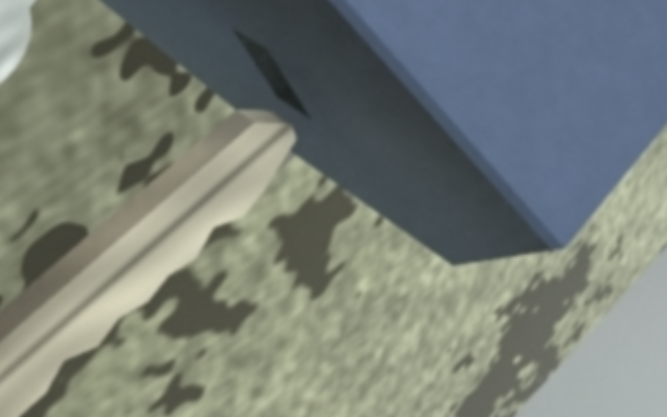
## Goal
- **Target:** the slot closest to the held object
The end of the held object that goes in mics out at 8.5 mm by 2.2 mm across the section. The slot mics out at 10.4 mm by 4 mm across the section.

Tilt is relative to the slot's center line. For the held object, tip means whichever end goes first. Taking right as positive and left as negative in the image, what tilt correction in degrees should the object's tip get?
-6°
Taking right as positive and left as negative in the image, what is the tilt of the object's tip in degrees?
6°
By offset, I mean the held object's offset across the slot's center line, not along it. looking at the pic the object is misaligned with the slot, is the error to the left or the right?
to the right
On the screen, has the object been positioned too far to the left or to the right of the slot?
It has been positioned too far to the right.
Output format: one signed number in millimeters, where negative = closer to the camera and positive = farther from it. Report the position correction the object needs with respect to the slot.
5
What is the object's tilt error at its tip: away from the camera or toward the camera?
The tip is off by 7° away from the camera.
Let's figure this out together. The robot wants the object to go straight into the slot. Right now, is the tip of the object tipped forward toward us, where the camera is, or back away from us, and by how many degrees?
Back away from us, 7 degrees.
